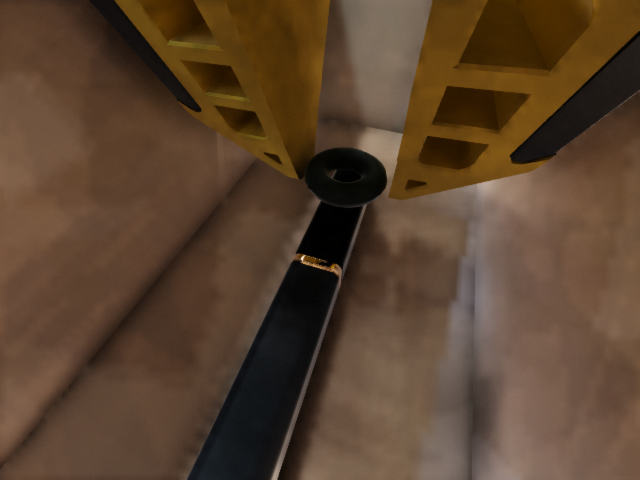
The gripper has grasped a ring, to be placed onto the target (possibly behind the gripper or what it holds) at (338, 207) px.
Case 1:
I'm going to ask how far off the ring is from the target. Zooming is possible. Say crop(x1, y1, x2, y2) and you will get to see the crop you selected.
crop(150, 70, 410, 330)
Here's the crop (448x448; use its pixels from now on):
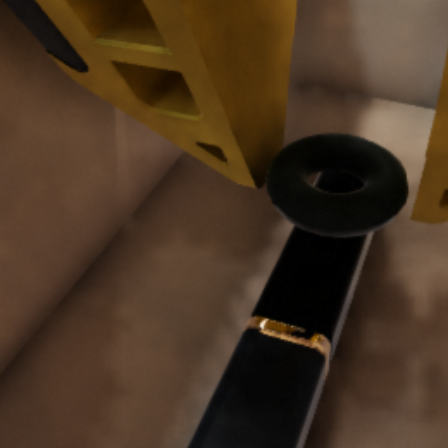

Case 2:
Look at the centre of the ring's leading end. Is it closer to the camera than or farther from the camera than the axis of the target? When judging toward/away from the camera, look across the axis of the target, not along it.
farther

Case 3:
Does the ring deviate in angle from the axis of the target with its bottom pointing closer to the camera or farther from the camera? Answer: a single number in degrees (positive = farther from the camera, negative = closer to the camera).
-5

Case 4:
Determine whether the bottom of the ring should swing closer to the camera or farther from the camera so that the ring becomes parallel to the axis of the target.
farther
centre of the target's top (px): [324, 236]
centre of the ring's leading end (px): [334, 195]
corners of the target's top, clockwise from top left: [325, 158], [385, 170], [323, 348], [244, 325]
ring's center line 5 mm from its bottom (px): [337, 173]
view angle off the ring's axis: 54°
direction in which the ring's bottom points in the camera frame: [-0.01, 0.65, 0.76]
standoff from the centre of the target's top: 4.3 mm
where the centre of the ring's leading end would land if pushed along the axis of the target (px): [333, 212]
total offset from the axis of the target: 6.9 mm
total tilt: 5°
